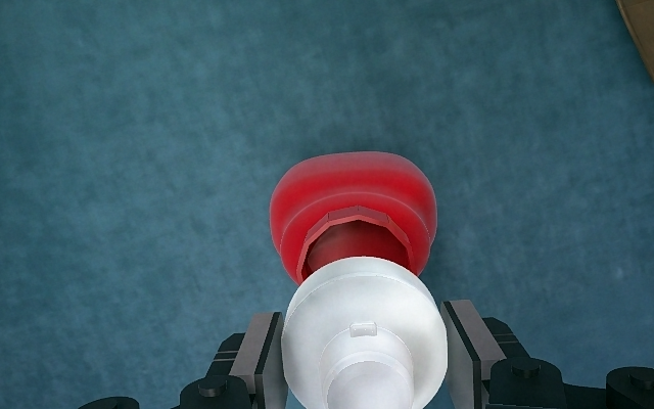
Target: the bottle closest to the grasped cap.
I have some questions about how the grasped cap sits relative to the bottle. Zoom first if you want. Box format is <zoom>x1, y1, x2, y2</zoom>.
<zoom>170, 59, 520, 409</zoom>
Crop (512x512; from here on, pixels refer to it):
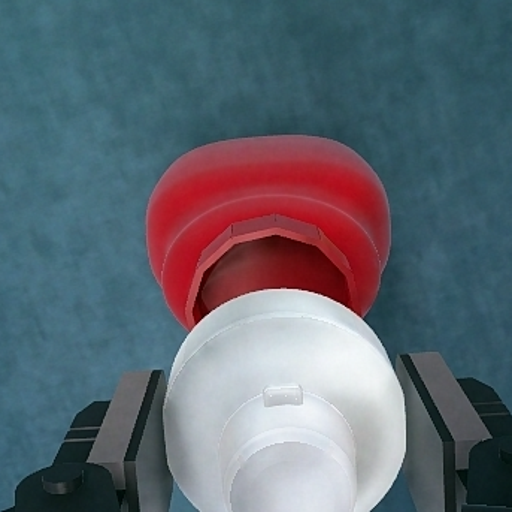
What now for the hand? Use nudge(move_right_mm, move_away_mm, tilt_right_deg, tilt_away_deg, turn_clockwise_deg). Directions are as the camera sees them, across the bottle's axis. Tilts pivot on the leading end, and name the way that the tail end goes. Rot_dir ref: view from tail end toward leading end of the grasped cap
nudge(-0.4, -9.6, 0, 0, 0)
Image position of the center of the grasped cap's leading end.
x=281, y=396
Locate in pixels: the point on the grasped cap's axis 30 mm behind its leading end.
x=289, y=478
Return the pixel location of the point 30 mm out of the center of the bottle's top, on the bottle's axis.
x=277, y=370
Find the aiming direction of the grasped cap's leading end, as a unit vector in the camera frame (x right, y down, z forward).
[0.02, -0.21, 0.98]
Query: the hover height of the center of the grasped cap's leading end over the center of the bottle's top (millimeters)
18.9 mm
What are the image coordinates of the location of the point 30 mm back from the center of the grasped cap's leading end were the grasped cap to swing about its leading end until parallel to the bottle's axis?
x=287, y=478
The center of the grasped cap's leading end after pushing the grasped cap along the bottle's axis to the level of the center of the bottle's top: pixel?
x=278, y=359
